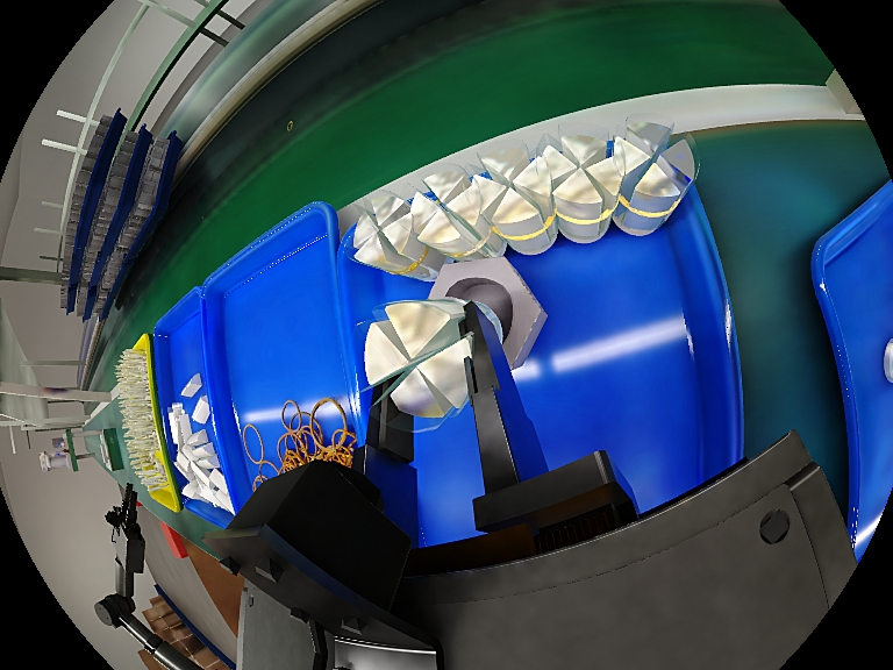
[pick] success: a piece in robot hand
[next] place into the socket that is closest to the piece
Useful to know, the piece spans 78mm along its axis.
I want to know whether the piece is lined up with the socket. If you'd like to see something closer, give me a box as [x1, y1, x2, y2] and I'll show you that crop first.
[350, 220, 580, 450]
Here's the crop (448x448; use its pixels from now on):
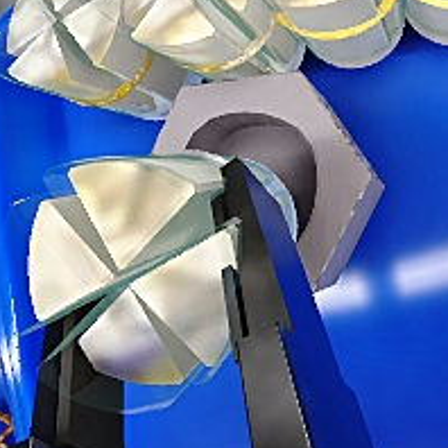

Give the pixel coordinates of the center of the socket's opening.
(244, 185)

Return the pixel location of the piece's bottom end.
(231, 223)

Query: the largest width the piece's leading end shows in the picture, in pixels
134

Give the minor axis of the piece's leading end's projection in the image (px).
127

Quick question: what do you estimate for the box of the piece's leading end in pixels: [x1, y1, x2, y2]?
[169, 156, 297, 289]

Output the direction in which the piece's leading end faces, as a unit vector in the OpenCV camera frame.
[0.33, -0.14, 0.93]

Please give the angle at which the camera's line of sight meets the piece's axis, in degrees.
17

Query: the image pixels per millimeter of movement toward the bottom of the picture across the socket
3.5

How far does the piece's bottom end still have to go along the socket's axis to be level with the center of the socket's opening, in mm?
8 mm

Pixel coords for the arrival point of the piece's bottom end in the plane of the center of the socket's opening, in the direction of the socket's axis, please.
(241, 224)

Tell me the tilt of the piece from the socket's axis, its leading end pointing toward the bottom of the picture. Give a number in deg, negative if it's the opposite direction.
-9

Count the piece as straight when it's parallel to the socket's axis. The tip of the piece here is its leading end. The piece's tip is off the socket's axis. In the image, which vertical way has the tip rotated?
Up

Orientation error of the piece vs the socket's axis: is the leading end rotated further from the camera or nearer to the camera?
Further

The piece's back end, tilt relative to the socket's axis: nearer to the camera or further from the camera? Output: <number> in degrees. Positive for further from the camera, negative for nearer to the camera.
-5
